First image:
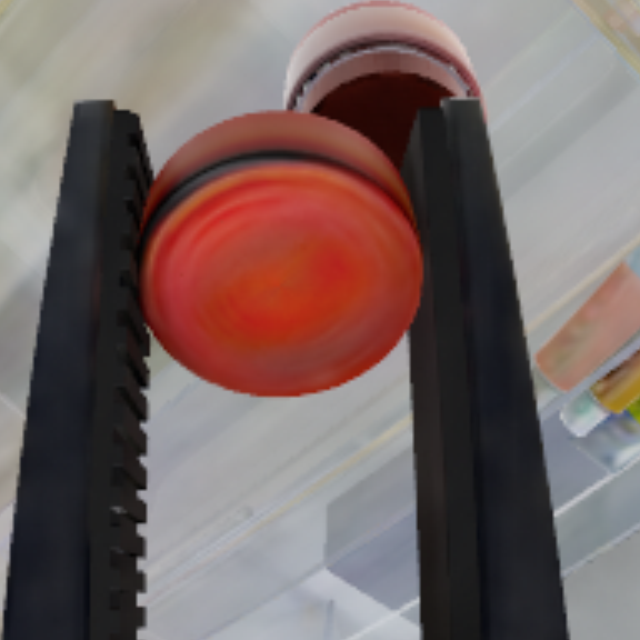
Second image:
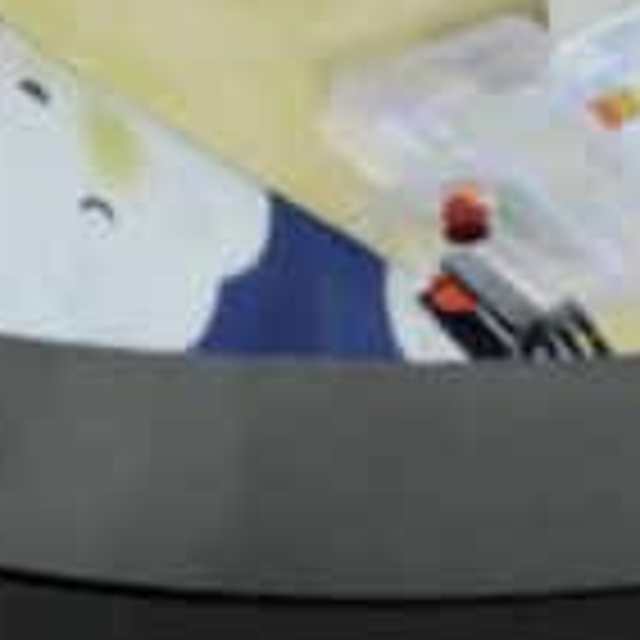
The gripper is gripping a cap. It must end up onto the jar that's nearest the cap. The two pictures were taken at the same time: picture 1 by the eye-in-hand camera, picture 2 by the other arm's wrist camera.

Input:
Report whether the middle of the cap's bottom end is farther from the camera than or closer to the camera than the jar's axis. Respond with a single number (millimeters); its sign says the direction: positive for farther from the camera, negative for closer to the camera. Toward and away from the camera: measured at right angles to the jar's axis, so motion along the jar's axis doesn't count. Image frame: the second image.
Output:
13.8
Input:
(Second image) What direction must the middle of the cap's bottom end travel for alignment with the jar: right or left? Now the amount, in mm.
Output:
6.8 mm right
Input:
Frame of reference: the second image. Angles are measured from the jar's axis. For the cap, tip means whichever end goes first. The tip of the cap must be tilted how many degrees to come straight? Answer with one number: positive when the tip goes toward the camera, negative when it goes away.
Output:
+3.0°
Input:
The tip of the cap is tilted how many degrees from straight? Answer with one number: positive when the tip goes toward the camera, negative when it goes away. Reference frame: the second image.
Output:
-3.0°
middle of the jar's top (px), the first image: (389, 159)
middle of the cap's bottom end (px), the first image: (278, 235)
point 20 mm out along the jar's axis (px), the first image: (398, 225)
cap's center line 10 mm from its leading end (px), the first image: (279, 278)
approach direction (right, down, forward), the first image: [0.04, -0.46, 0.89]
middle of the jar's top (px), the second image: (466, 233)
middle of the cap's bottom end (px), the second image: (458, 281)
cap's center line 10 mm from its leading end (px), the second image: (460, 295)
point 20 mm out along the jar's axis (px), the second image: (469, 261)
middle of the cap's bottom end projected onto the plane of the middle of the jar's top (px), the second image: (456, 245)
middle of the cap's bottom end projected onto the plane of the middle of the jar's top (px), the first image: (286, 148)
